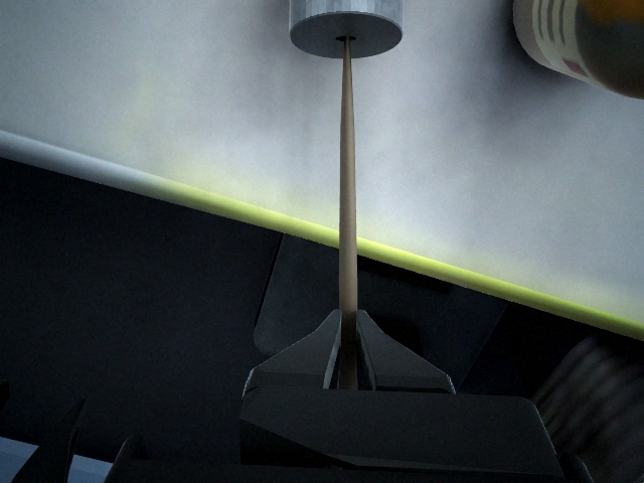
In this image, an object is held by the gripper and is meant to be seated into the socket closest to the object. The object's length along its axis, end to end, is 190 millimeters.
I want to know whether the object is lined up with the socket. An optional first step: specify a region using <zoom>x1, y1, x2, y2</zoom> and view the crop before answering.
<zoom>310, 20, 430, 140</zoom>
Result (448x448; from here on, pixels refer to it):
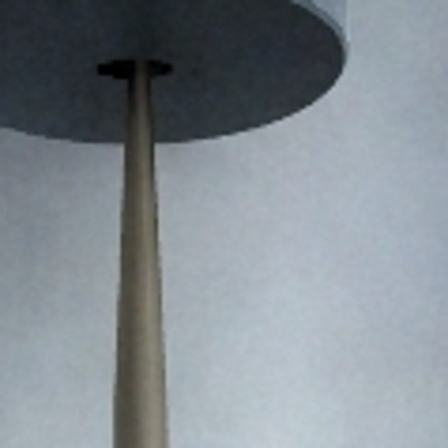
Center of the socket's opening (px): (134, 69)
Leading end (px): (138, 63)
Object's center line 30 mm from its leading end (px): (140, 360)
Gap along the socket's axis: 1 mm
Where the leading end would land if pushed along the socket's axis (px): (138, 57)
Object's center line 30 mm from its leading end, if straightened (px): (135, 354)

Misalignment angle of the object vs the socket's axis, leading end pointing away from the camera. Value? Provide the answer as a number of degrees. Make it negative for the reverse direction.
-5

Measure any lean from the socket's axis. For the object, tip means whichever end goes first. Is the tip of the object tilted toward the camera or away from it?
toward

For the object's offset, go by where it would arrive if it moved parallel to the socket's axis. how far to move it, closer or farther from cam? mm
farther, 3 mm
